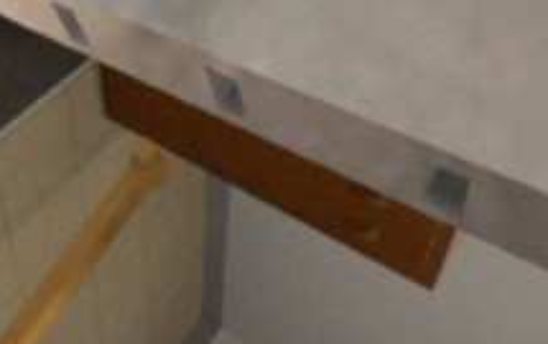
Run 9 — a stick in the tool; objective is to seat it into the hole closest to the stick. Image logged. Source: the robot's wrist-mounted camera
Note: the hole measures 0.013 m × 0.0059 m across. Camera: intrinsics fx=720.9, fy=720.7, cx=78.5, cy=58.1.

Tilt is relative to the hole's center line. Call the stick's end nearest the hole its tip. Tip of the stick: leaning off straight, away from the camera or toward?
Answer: Toward
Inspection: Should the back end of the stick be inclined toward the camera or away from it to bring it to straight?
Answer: The back end should be inclined 4° toward the camera.
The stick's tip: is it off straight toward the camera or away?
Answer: Toward, by 4°.
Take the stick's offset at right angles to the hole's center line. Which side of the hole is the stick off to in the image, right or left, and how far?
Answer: Left, 3.2 mm
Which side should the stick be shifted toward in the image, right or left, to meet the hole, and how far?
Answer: Right, 3.2 mm
